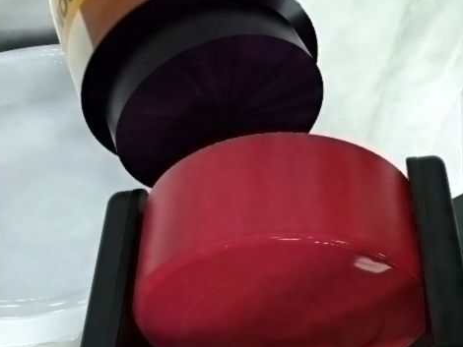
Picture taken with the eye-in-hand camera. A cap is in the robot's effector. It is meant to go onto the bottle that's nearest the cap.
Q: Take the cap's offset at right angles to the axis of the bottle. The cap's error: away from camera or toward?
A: Away from the camera.
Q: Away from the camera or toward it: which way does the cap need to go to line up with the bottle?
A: toward
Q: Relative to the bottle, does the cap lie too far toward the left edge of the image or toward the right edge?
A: It lies too far toward the right edge.
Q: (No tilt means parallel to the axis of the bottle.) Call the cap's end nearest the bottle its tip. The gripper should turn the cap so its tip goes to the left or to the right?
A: So the tip goes to the left.
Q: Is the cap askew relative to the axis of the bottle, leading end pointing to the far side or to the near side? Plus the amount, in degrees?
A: Far side, 6 degrees
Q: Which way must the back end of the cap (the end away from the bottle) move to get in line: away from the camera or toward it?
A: Away from the camera
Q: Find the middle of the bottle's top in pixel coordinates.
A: x=224, y=122
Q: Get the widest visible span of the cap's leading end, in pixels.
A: 273 px
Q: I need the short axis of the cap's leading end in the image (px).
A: 161 px
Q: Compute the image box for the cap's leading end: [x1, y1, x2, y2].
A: [145, 130, 418, 291]
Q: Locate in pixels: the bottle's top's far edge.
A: x=253, y=179
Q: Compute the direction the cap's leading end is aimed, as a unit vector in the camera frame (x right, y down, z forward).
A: [-0.03, -0.75, 0.66]
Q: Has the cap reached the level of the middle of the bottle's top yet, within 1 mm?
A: No
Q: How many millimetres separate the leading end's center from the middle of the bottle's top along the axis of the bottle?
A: 22.5 mm
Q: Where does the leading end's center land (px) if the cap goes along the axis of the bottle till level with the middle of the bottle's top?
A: x=241, y=137
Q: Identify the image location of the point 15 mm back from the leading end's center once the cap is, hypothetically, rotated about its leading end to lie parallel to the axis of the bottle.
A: x=316, y=290
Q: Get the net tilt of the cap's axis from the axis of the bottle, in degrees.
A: 21 degrees
